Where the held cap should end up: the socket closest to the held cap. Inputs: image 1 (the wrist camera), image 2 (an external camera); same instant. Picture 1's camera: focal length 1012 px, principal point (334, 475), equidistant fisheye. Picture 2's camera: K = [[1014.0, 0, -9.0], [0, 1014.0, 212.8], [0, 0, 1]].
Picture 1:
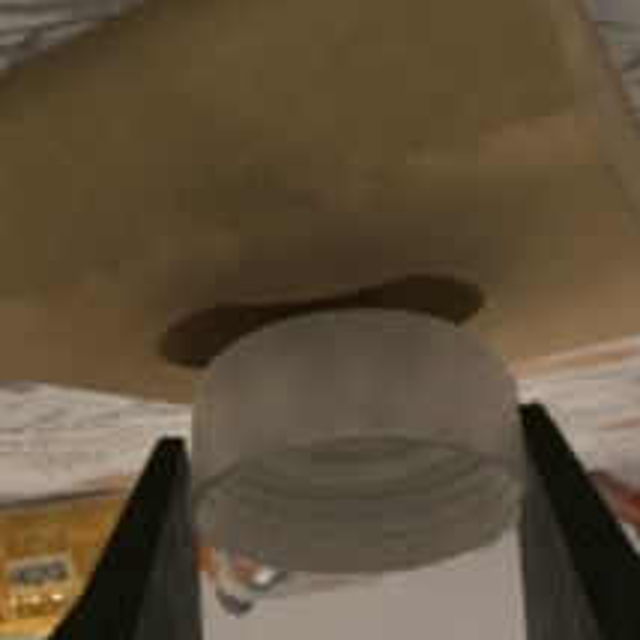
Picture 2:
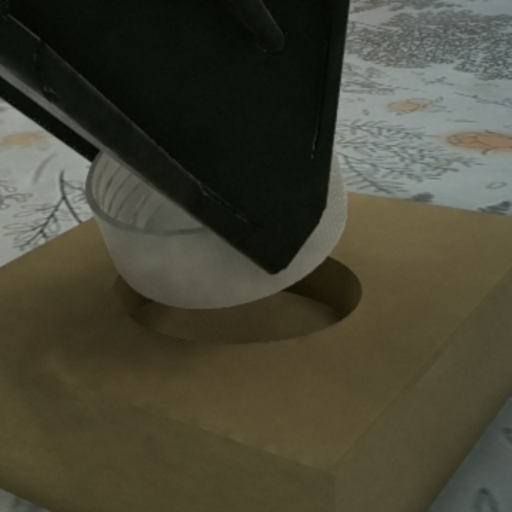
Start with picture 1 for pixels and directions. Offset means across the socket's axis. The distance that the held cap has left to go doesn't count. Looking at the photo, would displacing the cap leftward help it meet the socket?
Yes
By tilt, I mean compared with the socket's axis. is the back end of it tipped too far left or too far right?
left
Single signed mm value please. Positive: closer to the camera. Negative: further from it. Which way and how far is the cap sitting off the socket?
-1.1
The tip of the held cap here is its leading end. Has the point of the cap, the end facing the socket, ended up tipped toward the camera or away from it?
Away from it
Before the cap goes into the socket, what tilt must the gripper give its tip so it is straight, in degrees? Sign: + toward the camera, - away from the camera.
+20°
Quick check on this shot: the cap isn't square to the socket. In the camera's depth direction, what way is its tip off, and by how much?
Away from the camera, 20°
